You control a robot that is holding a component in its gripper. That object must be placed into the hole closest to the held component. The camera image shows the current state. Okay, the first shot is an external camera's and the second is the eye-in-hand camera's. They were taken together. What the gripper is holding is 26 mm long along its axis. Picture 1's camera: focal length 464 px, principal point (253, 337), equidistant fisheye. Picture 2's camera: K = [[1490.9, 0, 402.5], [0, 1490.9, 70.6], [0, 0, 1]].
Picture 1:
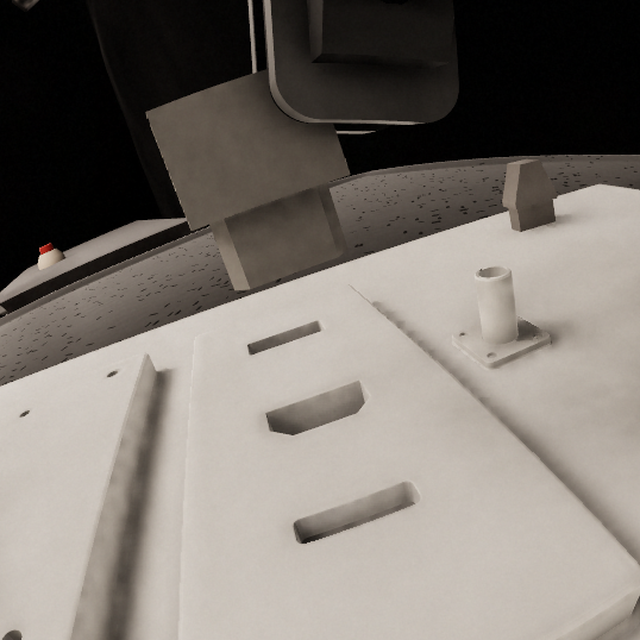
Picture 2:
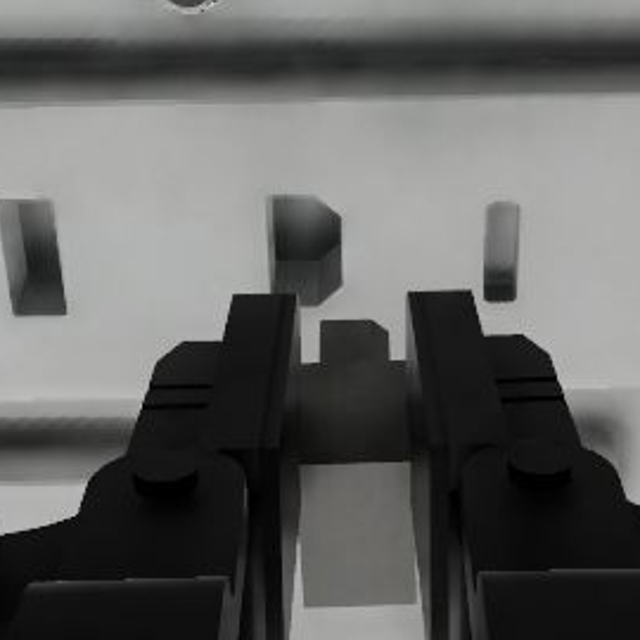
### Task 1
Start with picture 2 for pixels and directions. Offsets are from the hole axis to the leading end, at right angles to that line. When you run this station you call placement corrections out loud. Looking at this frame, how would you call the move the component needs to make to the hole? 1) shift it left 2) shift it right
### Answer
1
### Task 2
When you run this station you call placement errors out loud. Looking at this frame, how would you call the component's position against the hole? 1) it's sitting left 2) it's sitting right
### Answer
2
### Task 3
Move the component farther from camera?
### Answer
Yes
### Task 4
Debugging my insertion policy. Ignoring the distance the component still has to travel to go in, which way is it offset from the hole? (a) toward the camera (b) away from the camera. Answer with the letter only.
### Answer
a
